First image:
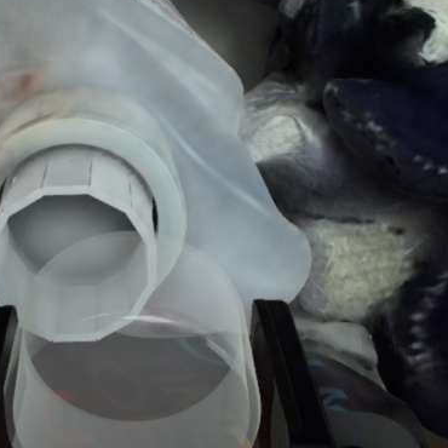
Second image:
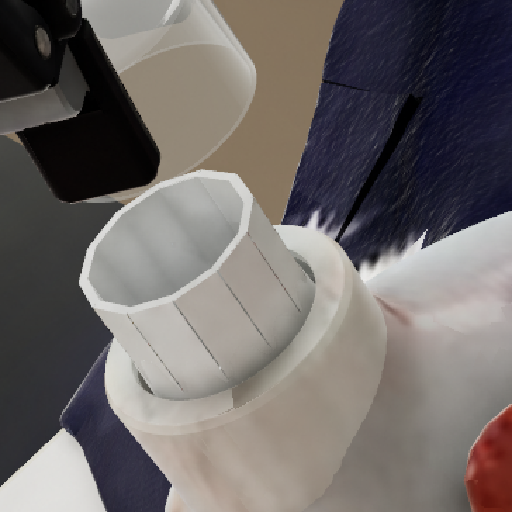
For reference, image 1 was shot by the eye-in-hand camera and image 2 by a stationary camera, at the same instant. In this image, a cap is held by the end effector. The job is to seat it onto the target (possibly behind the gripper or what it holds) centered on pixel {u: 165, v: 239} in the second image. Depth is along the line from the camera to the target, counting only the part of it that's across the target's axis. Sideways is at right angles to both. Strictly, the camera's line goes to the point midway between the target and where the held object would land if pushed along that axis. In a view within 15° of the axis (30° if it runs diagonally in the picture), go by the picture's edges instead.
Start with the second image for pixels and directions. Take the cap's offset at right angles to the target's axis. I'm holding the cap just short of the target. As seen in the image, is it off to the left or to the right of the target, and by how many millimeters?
To the right, 11.3 mm
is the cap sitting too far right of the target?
yes
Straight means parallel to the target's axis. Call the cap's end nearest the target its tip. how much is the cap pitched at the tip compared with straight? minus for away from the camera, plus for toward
-2°
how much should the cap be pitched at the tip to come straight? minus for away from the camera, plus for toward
+2°
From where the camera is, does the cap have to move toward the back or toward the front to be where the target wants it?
front
